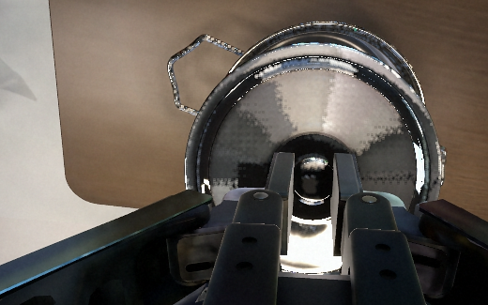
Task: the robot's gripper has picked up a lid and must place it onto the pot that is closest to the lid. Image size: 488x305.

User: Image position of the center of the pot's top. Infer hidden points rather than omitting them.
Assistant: [319, 134]
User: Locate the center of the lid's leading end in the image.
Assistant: [312, 175]
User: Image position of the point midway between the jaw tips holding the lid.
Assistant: [313, 178]
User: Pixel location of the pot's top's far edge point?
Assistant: [338, 220]
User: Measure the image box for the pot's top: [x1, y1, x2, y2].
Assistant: [212, 21, 426, 222]
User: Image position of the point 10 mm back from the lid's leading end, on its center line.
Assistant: [313, 180]
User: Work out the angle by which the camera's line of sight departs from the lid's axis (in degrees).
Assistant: 10°
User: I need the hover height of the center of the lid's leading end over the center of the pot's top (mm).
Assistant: 38.3 mm
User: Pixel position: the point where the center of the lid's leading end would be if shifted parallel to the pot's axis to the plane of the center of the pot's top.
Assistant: [304, 136]
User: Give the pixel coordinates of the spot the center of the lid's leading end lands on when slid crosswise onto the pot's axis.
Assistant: [330, 173]
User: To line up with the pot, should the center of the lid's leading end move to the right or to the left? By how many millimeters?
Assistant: right, 7.0 mm
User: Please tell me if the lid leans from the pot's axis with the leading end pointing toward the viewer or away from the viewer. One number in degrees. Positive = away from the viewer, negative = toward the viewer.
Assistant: 19
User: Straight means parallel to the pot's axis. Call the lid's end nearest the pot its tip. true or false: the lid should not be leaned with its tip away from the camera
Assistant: true
